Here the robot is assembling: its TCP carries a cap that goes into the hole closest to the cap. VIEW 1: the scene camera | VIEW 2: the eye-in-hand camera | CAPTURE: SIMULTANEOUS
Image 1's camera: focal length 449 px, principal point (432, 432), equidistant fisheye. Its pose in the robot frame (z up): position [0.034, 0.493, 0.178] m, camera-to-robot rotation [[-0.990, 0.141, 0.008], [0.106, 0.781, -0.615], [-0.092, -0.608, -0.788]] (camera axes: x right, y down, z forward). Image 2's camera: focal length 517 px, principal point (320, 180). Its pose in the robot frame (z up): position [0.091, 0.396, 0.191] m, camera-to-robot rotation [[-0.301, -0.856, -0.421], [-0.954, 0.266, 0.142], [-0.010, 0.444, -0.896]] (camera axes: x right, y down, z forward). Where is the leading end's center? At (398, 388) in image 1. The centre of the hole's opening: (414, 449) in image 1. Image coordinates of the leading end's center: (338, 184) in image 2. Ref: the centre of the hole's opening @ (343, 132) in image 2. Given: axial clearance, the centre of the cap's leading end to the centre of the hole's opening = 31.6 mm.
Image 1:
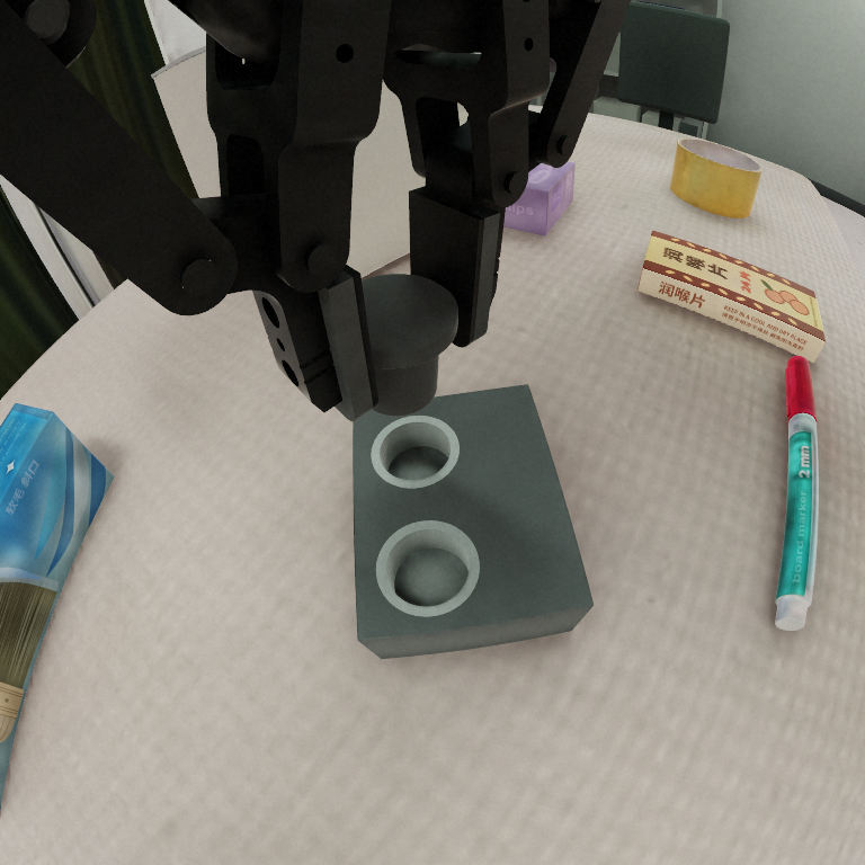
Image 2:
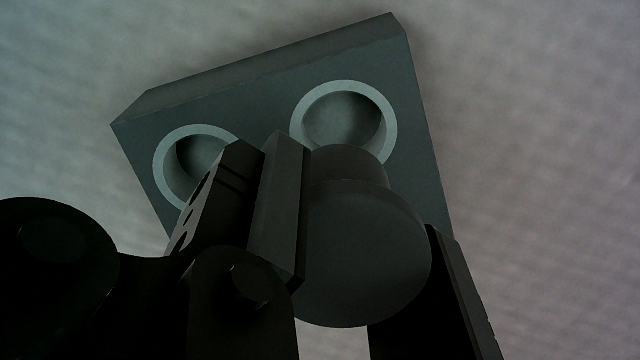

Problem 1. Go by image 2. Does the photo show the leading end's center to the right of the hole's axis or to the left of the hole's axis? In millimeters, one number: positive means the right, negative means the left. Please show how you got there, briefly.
Leading end at (338, 184), hole at (343, 132)
Gap along the axis ≈ 31.6 mm
Pushed straight in, it lands at (335, 131)
Its miss has a component of 7.2 px to the left
Scale that way ≈ 3.67 px/mm
Offset = 7.2 / 3.67 = 2.0 mm
=> -2.0

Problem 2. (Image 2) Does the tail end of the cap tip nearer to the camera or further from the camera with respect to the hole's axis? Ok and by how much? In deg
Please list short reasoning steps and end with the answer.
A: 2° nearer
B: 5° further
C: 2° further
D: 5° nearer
Leading end at (338, 184)
20 mm back along its center line: (342, 241)
If it were straight, that would be at (341, 233)
The difference has a component of 8.9 px further from the camera
At about 4.6 px/mm, that's 8.9 / 4.6 = 1.9 mm
Its tail end leans asin(1.9 / 20) = 5° that way, so its leading end points nearer to the camera
=> B

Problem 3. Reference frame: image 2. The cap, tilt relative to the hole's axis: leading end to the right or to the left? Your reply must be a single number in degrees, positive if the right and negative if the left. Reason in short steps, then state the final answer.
Leading end at (338, 184)
20 mm back along its center line: (342, 241)
If it were straight, that would be at (341, 233)
The difference has a component of 0.7 px to the right
At about 5.44 px/mm, that's 0.7 / 5.44 = 0.1 mm
Its tail end leans asin(0.1 / 20) = 0° that way
=> 0
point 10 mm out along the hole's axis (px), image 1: (410, 431)
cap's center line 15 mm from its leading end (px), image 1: (395, 347)
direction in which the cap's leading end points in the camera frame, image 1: [0.00, 0.61, 0.79]
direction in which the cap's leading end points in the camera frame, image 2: [0.00, -0.53, 0.85]
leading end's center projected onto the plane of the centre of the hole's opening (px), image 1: (412, 454)

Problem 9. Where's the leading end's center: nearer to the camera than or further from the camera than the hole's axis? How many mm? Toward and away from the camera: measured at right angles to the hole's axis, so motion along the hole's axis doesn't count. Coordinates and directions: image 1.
1.7 mm nearer

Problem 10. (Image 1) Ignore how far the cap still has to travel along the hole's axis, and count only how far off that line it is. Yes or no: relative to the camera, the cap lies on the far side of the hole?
No
